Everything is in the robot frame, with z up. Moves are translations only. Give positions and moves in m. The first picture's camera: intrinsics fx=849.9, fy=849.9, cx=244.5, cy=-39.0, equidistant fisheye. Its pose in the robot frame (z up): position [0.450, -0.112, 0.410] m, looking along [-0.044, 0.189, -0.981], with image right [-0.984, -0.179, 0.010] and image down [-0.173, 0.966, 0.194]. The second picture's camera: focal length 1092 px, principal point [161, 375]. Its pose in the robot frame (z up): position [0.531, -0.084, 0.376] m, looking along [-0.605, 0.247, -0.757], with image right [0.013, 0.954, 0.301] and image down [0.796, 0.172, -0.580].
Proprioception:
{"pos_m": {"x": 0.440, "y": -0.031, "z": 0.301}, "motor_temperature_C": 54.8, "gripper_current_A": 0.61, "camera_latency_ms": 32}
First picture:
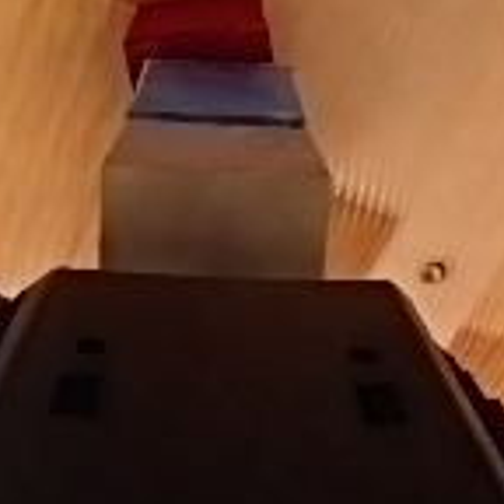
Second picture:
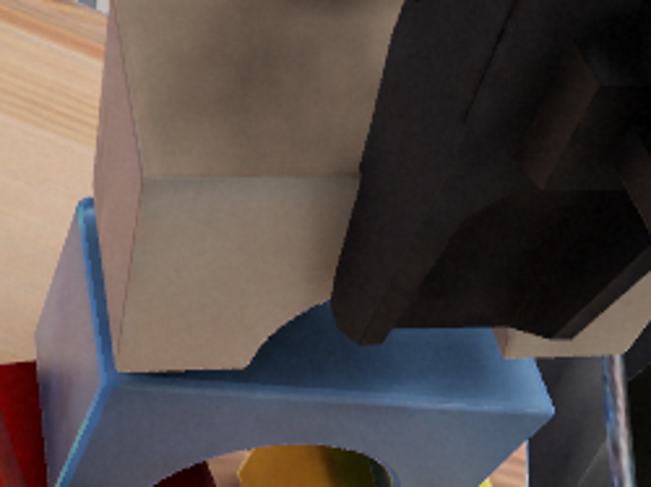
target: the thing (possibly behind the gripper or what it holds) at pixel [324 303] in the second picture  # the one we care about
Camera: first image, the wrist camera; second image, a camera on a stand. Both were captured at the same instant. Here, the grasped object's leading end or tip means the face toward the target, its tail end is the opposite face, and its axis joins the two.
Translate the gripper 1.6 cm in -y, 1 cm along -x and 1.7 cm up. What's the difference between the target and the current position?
{"x": -0.010, "y": -0.016, "z": 0.017}
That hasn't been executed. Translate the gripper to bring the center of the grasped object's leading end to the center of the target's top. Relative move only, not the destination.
{"x": 0.000, "y": -0.001, "z": -0.007}
